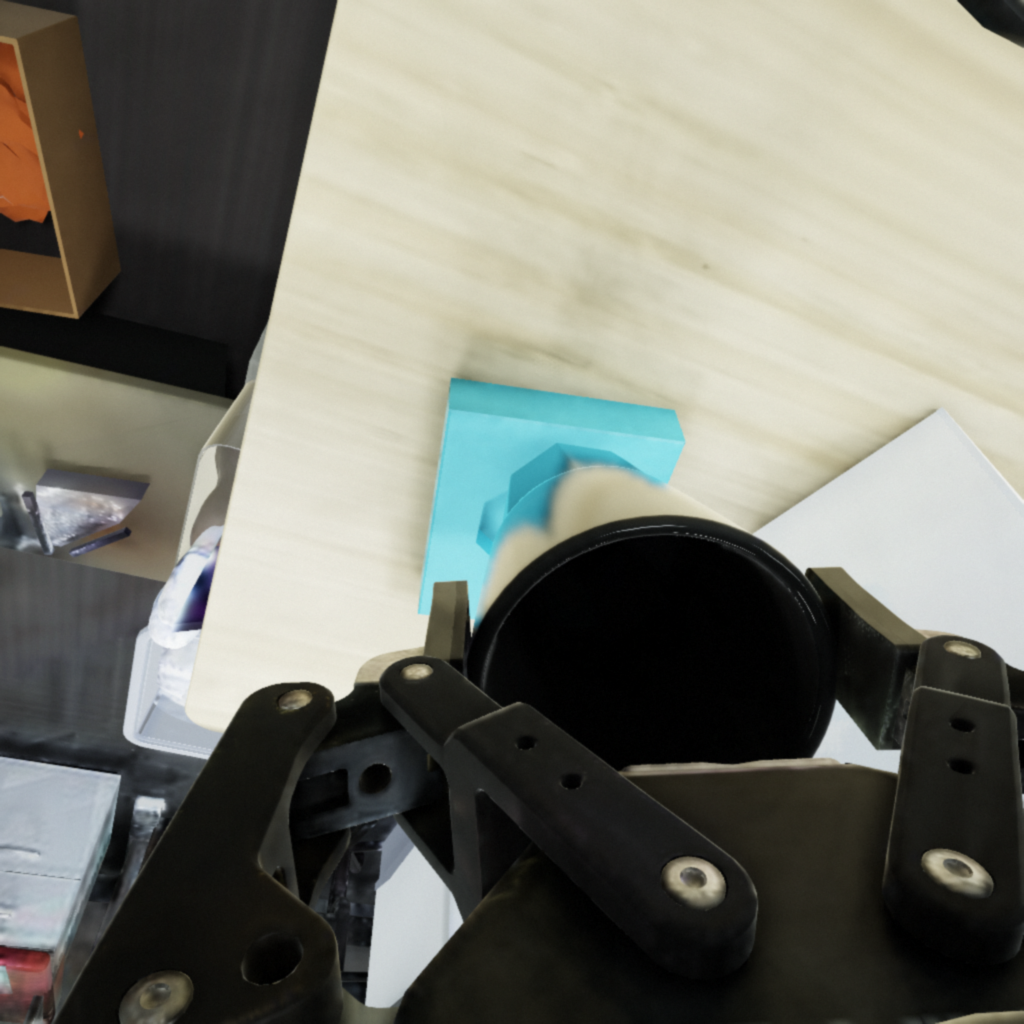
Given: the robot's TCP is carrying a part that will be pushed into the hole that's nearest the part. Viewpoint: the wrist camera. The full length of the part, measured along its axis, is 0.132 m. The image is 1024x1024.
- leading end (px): (571, 510)
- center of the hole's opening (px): (544, 530)
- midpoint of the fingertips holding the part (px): (627, 598)
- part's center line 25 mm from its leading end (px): (580, 531)
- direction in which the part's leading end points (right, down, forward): [-0.05, -0.29, 0.96]
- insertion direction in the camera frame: [-0.03, -0.67, 0.74]
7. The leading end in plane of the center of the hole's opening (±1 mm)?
no
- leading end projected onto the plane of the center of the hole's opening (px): (565, 465)
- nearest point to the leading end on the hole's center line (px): (548, 576)
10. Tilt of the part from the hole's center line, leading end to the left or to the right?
left
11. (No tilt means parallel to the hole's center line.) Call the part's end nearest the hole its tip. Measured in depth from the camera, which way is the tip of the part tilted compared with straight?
Away from the camera
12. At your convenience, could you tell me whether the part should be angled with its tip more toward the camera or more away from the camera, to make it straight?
Toward
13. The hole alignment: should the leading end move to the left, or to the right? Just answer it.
left
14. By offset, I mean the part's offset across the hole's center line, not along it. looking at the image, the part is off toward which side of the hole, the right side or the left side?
the right side
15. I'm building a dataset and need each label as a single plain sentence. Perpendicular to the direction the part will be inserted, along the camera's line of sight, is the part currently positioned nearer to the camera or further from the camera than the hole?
It is positioned nearer to the camera.
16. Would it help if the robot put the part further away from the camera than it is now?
Yes
